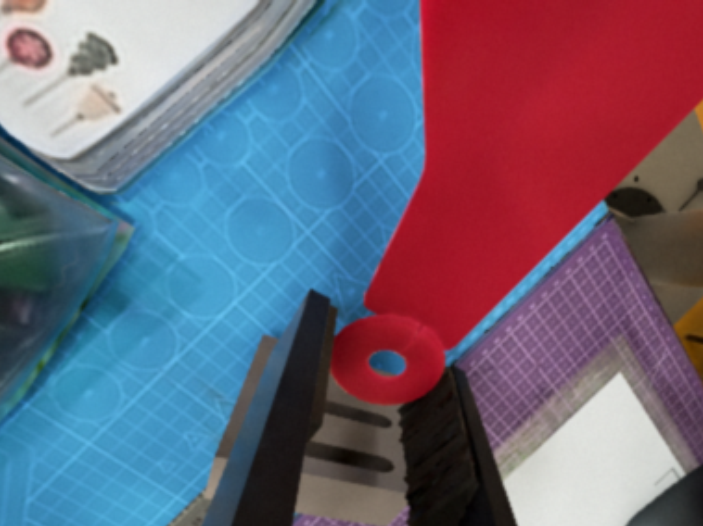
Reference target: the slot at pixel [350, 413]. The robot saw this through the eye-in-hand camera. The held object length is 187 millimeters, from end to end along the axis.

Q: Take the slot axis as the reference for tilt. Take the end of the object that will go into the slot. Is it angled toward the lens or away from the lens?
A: Toward the lens
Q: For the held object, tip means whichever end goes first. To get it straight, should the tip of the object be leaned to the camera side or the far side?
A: Lean it 3.1° to the far side.
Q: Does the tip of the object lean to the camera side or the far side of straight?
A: It leans to the camera side, by 3.1°.
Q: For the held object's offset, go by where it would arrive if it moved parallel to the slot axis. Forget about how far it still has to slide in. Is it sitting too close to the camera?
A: Yes
